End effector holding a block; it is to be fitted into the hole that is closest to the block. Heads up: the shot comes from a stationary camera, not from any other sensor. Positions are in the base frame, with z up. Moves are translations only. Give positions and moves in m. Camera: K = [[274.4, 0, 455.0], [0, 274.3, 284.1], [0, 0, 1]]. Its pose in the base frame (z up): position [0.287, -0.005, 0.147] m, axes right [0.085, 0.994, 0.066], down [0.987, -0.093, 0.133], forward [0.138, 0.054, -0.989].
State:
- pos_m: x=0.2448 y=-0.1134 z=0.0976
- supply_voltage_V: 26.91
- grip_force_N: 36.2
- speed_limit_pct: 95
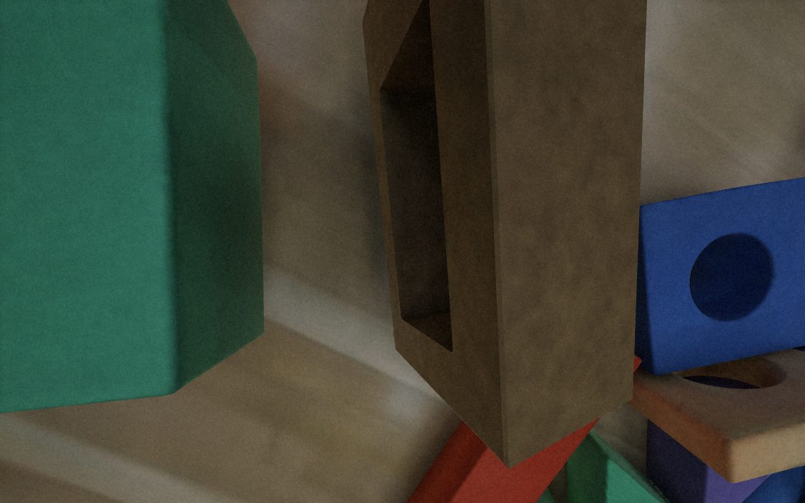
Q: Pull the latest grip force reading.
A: 36.2 N

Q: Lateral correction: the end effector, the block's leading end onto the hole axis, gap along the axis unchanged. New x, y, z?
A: x=0.2488 y=-0.1143 z=0.0959
